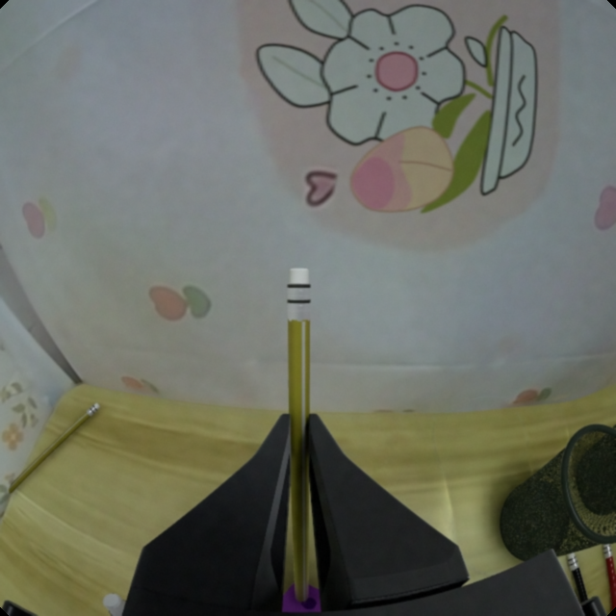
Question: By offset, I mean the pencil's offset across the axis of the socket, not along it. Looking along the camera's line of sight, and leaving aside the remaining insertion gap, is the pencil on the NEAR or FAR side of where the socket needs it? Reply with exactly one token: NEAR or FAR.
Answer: FAR
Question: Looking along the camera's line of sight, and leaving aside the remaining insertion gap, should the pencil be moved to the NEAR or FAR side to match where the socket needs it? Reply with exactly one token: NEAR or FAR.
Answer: NEAR
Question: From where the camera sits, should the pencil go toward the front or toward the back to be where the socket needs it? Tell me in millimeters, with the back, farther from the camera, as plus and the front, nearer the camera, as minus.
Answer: -4.6 mm
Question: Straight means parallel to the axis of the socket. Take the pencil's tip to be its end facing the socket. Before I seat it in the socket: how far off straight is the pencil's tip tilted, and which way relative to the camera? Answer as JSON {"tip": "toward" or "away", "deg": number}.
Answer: {"tip": "toward", "deg": 5}
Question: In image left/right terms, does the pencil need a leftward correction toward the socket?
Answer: No
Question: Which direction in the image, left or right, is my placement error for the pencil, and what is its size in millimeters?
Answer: Left, 4.2 mm
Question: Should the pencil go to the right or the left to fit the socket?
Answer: It should go to the right.
